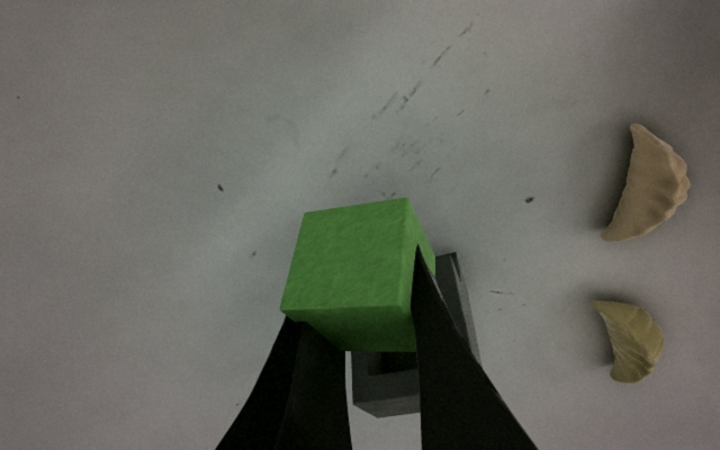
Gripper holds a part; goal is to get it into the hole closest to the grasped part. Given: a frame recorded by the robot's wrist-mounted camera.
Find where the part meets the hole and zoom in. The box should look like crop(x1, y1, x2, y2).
crop(310, 180, 580, 450)
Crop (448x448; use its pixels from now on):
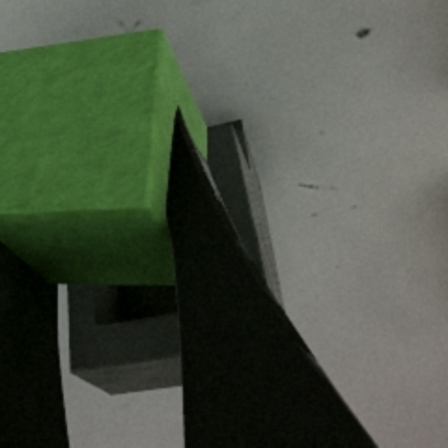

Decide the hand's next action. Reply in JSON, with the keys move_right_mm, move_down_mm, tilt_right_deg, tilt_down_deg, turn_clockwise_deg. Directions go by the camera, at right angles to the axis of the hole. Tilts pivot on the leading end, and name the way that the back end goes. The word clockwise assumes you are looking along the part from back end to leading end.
{"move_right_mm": -3.3, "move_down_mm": -5.0, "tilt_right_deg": 0, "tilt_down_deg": 1, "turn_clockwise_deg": -10}

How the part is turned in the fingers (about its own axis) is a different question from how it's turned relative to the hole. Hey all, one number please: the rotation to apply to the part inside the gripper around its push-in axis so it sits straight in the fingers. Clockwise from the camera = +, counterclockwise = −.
-10°
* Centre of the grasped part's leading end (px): (124, 204)
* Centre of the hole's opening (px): (156, 246)
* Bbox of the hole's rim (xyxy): [88, 171, 238, 326]
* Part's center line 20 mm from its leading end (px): (88, 158)
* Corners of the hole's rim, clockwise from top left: (88, 199), (213, 171), (238, 302), (95, 326)
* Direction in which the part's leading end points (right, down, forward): [0.37, 0.57, 0.74]
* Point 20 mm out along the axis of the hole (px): (131, 215)
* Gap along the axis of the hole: 36 mm
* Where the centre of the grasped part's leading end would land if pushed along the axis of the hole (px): (170, 264)
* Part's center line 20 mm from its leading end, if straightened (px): (88, 160)
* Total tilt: 1°
